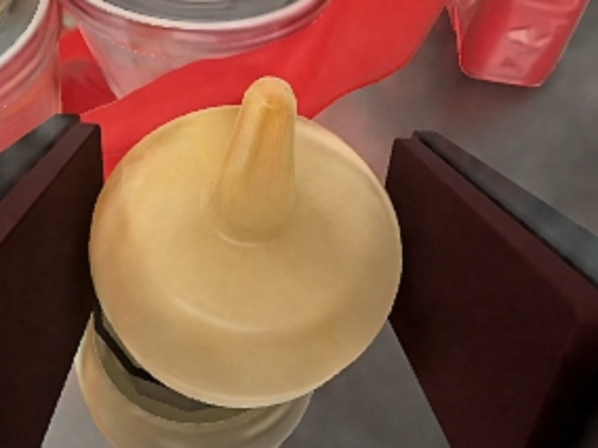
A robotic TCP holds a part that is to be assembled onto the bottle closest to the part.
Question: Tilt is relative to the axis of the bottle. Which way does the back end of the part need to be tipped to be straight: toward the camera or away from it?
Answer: The back end needs to be tipped away from the camera.

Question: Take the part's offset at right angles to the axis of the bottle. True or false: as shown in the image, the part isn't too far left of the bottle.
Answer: True

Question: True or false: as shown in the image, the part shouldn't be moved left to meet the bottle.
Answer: False
